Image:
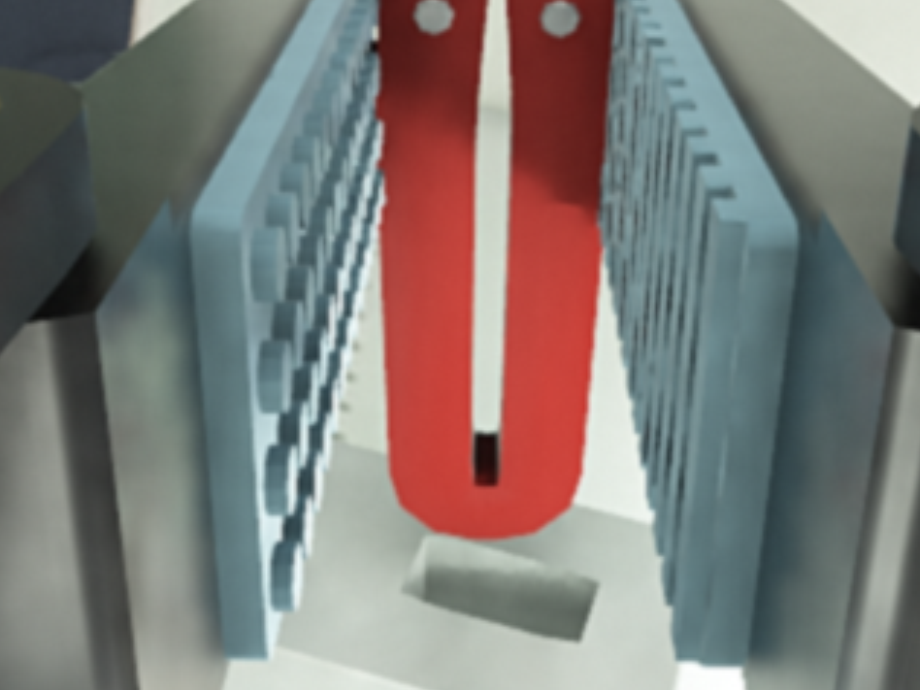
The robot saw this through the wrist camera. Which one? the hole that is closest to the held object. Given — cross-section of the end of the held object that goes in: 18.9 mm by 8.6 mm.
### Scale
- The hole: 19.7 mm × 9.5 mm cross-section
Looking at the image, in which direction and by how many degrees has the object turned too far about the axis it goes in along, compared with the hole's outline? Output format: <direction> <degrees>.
counterclockwise 17.0
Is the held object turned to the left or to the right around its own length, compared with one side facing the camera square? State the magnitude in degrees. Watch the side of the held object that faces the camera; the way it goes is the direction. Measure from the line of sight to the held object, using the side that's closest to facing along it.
Right, 0.6°
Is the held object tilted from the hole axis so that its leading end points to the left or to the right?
Right
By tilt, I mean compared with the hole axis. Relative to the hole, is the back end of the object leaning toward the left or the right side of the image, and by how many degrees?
Toward the left side, 1.9 degrees
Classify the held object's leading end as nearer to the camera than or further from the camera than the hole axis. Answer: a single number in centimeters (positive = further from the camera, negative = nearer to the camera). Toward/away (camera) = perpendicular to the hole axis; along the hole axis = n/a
+0.35
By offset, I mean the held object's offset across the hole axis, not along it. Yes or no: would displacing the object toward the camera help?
Yes
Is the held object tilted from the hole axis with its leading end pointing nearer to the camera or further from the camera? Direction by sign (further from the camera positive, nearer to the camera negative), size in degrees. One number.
-0.1
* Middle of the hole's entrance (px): [500, 587]
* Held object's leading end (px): [484, 512]
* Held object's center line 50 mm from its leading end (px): [495, 93]
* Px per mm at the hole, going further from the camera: 7.4
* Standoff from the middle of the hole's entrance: 0.77 cm
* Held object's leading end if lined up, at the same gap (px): [504, 539]
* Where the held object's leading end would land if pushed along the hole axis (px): [480, 559]
